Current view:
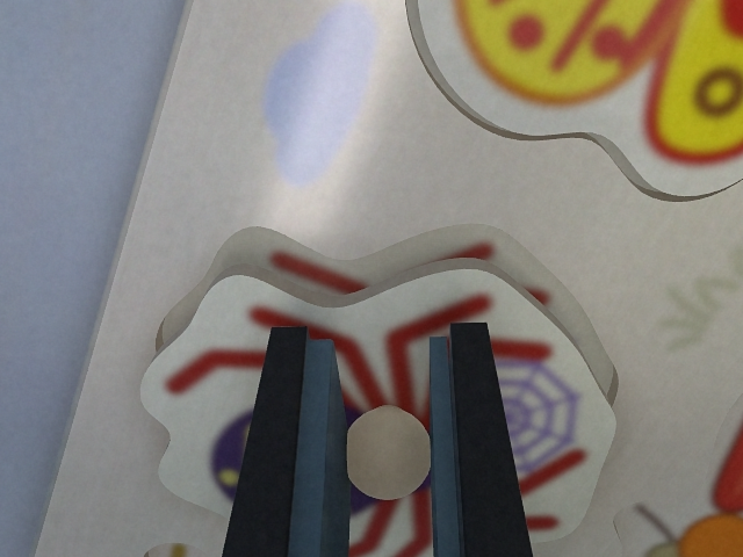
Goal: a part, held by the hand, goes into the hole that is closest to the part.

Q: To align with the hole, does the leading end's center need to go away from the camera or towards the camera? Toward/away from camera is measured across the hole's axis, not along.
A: Towards
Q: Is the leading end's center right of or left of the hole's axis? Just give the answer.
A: Left
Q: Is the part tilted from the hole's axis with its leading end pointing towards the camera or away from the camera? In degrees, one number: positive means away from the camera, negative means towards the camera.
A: -0.4
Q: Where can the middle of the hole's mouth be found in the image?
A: (382, 397)
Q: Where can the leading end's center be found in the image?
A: (375, 430)
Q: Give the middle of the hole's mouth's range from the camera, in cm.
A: 11.9 cm
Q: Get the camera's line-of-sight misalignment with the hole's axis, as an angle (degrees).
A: 35.8
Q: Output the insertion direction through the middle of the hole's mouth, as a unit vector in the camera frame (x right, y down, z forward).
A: [0.05, -0.45, 0.89]
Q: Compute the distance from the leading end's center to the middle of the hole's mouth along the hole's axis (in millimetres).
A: 4
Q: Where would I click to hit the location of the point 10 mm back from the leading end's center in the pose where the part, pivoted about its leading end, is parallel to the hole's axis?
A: (371, 476)
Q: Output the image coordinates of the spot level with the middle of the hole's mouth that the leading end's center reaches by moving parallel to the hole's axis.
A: (376, 415)
